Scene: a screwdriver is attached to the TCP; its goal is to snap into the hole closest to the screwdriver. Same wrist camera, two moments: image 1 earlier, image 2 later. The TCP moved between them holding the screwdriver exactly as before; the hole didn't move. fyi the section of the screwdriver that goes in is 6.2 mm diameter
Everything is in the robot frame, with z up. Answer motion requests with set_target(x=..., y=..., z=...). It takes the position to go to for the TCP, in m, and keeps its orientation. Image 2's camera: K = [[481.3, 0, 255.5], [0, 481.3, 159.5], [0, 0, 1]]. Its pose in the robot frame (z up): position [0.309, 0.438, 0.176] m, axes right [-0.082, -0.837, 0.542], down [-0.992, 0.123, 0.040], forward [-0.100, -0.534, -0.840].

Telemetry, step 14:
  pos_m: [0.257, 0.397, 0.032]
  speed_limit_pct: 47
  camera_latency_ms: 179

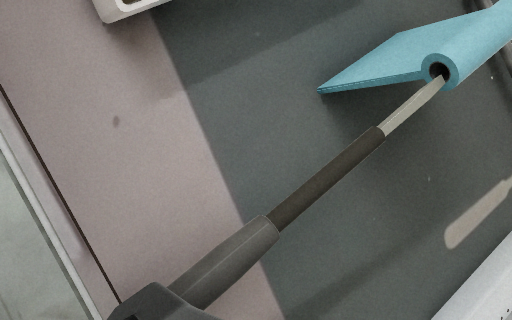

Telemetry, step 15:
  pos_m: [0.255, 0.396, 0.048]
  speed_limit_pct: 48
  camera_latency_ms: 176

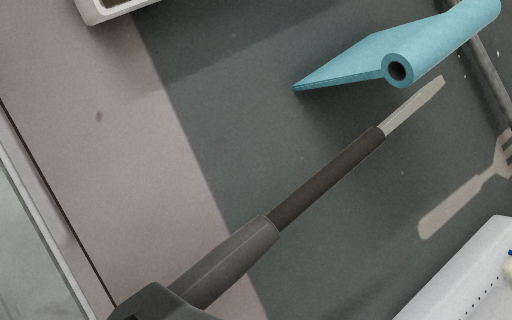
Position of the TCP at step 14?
[0.257, 0.397, 0.032]
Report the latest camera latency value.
176 ms
